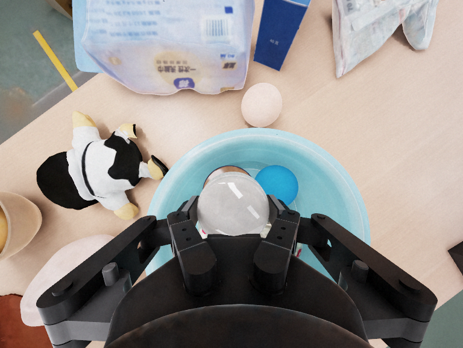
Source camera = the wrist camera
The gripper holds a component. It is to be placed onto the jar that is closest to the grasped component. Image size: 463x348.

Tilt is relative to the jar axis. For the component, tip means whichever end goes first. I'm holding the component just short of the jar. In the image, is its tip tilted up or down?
Up

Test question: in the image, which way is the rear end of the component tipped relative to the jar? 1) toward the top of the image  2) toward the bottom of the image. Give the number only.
2

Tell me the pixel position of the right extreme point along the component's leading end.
(265, 203)

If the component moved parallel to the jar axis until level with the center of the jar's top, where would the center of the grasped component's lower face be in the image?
(232, 201)

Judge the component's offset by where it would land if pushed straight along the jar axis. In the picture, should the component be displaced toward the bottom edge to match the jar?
No

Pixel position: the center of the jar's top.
(229, 193)

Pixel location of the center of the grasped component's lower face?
(232, 203)

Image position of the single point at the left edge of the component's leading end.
(200, 203)

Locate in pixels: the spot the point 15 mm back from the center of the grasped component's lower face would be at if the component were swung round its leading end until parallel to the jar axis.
(233, 206)

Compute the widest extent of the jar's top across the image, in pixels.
54

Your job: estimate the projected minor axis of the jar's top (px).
53

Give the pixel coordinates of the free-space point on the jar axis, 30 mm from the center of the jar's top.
(228, 197)

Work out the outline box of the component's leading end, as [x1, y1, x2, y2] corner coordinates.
[200, 171, 265, 232]
